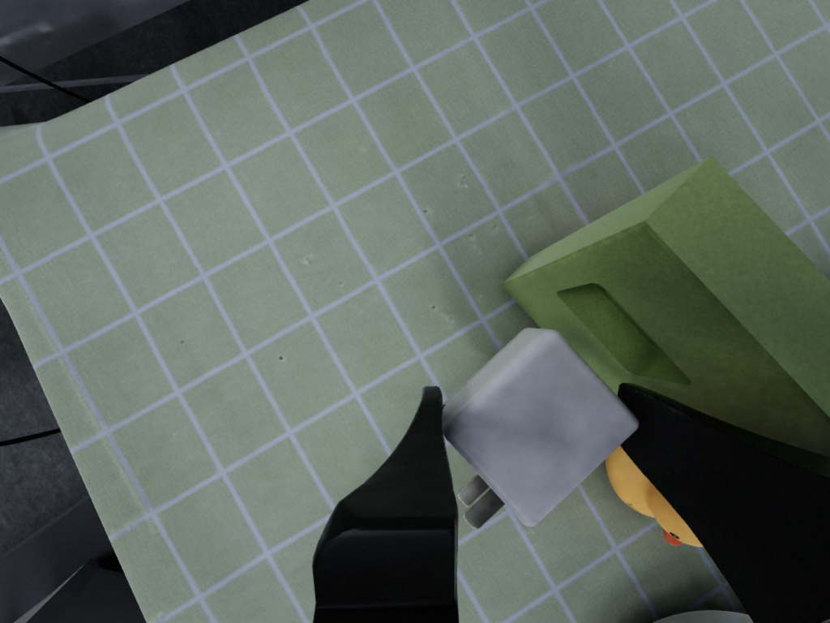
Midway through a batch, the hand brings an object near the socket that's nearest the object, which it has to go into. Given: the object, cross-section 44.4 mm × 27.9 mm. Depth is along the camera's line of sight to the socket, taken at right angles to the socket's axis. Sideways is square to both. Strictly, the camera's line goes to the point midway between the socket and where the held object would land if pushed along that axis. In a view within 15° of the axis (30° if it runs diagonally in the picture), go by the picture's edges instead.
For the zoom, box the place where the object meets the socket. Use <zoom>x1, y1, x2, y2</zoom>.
<zoom>400, 223, 800, 623</zoom>
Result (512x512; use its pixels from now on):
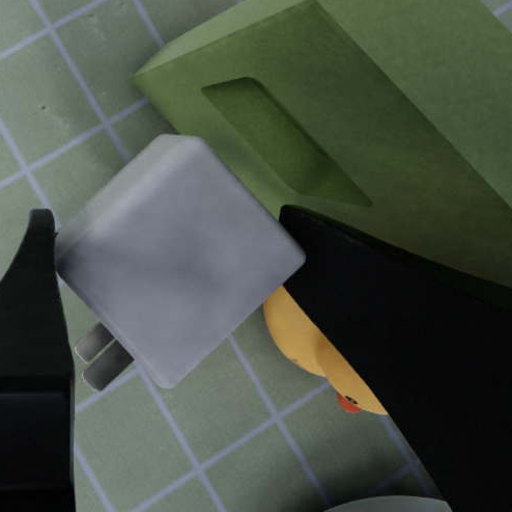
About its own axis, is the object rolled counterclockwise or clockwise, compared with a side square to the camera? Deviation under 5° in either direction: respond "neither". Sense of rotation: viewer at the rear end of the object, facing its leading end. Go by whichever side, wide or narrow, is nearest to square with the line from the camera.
Clockwise
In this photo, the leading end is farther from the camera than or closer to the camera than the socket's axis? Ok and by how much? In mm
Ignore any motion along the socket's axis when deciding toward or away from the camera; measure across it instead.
Farther, 4.1 mm
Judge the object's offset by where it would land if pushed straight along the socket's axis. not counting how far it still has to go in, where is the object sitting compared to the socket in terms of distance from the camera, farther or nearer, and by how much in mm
farther, 4.1 mm
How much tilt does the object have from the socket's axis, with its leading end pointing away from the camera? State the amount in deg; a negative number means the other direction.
-2
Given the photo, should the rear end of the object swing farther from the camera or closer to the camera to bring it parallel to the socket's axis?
Closer
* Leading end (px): (231, 186)
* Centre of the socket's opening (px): (276, 141)
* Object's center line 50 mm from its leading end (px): (105, 303)
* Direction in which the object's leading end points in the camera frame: [0.74, -0.67, 0.03]
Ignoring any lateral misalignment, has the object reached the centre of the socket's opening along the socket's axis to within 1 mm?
No
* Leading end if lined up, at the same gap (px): (234, 183)
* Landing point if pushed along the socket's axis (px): (272, 145)
